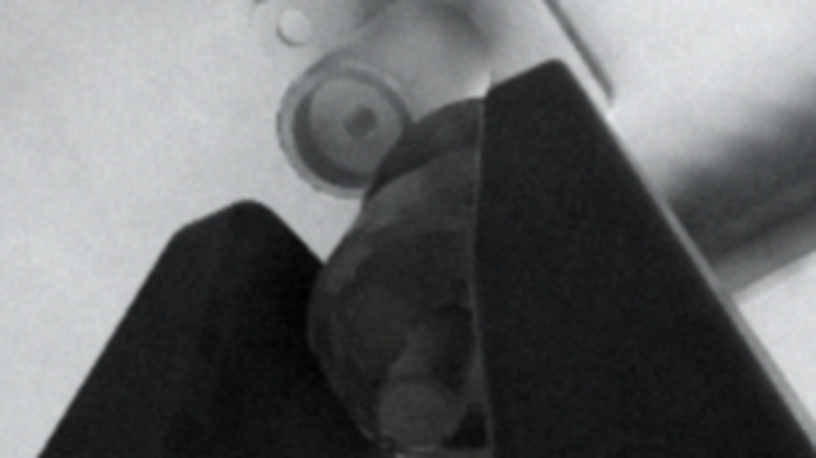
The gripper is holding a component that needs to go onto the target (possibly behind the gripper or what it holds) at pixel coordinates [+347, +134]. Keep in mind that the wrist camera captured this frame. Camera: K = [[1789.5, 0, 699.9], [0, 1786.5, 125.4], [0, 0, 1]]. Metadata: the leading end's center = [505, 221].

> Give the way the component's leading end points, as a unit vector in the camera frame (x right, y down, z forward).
[0.07, -0.31, 0.95]

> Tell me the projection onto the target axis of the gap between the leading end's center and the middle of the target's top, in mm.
1.5 mm

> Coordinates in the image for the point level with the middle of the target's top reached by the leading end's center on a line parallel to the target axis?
[512, 212]

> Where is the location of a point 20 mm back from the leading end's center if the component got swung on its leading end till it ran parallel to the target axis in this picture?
[389, 382]

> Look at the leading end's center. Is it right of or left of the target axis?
Right

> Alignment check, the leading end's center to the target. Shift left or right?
Left

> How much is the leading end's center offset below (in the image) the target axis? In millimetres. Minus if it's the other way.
4.0

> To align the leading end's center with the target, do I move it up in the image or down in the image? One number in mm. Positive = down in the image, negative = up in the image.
-4.0

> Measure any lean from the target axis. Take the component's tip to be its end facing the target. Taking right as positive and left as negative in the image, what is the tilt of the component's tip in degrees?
-4.7°
